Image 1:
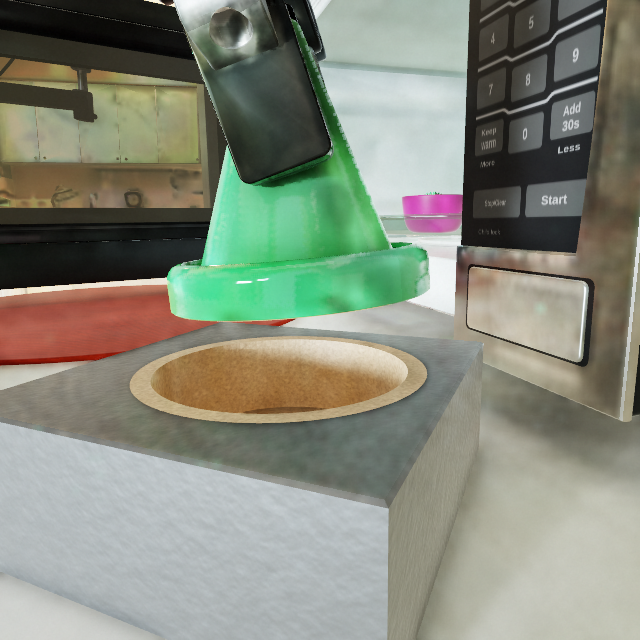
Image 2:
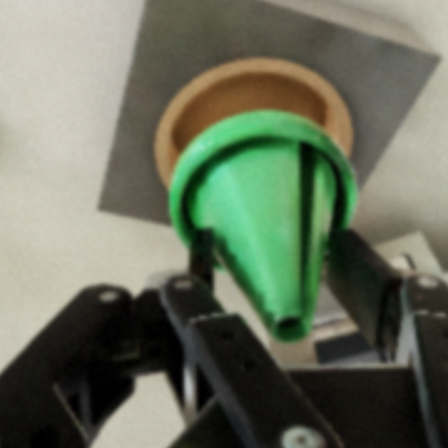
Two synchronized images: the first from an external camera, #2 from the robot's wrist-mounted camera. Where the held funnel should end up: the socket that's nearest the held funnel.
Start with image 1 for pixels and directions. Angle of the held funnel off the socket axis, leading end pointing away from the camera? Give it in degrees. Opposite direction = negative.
-0.8

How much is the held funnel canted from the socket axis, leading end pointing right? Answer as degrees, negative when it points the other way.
4.0

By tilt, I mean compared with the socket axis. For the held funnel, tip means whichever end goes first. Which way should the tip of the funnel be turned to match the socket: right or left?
Left
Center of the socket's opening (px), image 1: (281, 367)
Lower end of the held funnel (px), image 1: (301, 296)
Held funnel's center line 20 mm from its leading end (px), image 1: (294, 223)
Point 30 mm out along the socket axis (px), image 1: (277, 261)
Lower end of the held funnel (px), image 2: (260, 194)
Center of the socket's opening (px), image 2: (253, 152)
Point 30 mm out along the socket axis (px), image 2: (261, 196)
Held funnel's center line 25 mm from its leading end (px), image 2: (268, 232)
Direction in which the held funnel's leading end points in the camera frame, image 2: [-0.02, -0.55, 0.84]
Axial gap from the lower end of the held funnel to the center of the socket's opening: 20.3 mm
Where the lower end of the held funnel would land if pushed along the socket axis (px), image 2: (254, 165)
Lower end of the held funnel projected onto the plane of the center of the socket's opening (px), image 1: (303, 367)

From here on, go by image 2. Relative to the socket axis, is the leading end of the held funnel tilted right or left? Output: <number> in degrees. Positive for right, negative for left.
-0.9
